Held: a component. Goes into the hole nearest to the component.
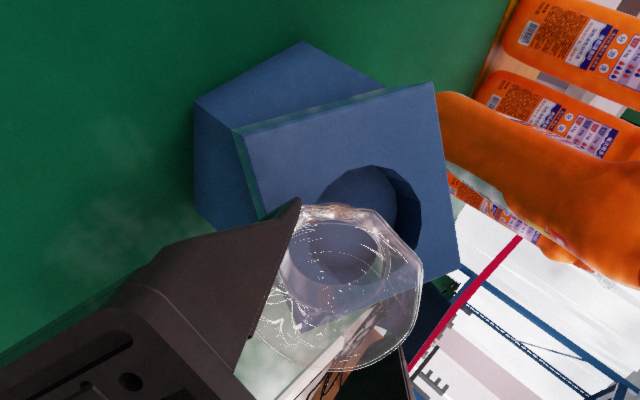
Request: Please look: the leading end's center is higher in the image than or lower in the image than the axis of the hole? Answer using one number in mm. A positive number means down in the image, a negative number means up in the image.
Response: 4.2

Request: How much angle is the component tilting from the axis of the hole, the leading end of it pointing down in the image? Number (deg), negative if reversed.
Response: -8

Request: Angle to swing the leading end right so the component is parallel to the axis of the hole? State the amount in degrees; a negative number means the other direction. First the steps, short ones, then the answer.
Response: Leading end at (332, 246)
30 mm back along its center line: (330, 283)
If it were straight, that would be at (359, 272)
The difference has a component of 26.6 px left
At about 2.57 px/mm, that's 26.6 / 2.57 = 10.4 mm
Its back end leans asin(10.4 / 30) = 20° that way, so its leading end points right
=> -20

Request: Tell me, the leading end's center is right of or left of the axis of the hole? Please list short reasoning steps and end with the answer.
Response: Leading end at (332, 246), hole at (367, 227)
Gap along the axis ≈ 8.5 mm
Pushed straight in, it lands at (326, 240)
Its miss has a component of 40.9 px left
Scale that way ≈ 2.02 px/mm
Offset = 40.9 / 2.02 = 20.2 mm
=> left
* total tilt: 22 deg
